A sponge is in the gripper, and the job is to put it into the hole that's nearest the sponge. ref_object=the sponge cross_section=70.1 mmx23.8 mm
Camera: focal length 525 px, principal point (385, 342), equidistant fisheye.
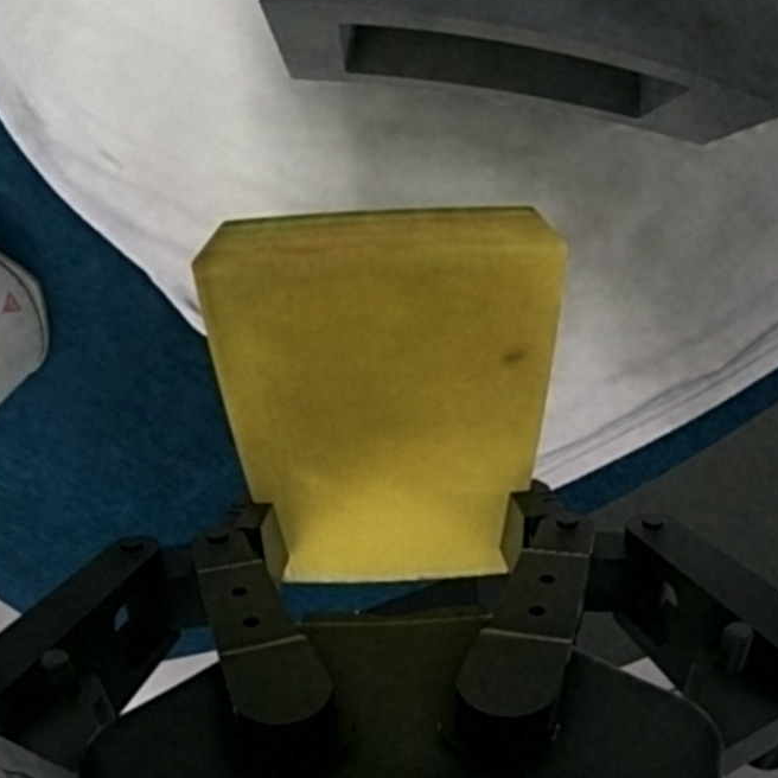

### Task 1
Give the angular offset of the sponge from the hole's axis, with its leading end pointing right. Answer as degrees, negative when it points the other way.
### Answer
-5

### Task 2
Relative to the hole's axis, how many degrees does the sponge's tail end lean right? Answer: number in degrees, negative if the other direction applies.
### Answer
5

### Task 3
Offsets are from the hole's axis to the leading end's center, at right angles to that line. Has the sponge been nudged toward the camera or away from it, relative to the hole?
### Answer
Toward it

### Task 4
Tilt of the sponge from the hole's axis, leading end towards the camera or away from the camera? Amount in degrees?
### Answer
towards, 26°

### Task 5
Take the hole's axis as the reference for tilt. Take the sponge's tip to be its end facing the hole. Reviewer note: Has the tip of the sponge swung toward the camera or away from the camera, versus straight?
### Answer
The tip has swung 26° toward the camera.
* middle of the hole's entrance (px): (513, 70)
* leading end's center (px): (377, 225)
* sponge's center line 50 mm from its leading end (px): (387, 423)
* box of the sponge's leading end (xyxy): [187, 204, 570, 261]
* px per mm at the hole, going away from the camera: 1.9
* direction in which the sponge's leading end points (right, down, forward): [-0.04, -0.85, -0.53]
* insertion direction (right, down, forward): [0.09, -0.99, -0.12]
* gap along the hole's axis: 36.6 mm
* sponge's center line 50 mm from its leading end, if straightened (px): (355, 471)
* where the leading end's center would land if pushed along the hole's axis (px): (394, 54)
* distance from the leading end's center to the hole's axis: 24.9 mm
